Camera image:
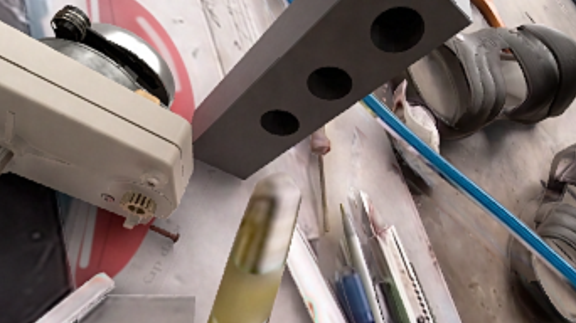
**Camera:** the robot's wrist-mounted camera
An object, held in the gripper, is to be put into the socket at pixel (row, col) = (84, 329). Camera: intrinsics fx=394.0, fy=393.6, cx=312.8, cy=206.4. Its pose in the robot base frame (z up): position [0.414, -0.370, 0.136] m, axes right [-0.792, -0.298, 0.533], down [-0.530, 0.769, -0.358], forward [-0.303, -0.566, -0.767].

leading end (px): x=283, y=176
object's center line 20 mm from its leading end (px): x=263, y=239
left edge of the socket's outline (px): x=306, y=81
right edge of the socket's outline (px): x=352, y=86
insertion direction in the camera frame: [0.07, -0.89, 0.46]
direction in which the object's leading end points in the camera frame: [0.22, -0.87, 0.44]
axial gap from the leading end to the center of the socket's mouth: 44 mm
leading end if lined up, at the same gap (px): x=322, y=191
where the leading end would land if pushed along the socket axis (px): x=296, y=66
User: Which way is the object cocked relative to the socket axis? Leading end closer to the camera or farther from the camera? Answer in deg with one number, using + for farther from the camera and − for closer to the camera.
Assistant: -1
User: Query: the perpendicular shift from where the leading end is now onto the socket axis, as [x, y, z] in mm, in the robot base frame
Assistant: [-13.0, -3.7, 0.1]
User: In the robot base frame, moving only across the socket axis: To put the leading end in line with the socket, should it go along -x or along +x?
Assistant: -x
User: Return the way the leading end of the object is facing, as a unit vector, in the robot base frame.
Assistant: [0.15, -0.98, 0.09]
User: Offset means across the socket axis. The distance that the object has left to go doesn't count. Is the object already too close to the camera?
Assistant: Yes
